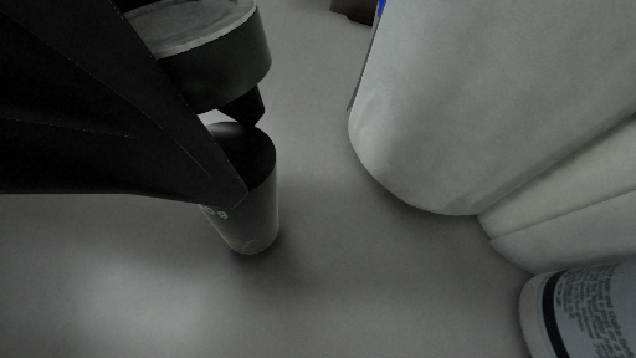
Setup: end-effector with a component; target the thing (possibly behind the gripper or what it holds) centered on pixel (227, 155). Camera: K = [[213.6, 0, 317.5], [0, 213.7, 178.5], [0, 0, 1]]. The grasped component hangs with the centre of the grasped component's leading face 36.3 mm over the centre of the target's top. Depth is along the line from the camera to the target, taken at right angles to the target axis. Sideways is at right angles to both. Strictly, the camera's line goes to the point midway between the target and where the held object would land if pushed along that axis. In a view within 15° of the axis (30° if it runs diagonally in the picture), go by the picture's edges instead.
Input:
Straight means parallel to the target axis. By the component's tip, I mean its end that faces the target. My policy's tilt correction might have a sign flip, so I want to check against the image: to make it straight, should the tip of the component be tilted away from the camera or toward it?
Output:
The tip should be tilted away from the camera.

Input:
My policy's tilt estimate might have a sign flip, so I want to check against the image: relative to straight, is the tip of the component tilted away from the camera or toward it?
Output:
The tip is tilted toward the camera.
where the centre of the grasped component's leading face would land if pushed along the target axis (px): (228, 155)
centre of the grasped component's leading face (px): (200, 73)
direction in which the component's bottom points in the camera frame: [0.12, 0.59, 0.80]
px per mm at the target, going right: 2.6

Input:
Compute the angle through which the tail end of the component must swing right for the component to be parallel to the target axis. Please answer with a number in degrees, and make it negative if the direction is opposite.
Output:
11.4

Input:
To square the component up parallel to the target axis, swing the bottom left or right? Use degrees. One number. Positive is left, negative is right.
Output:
11.4
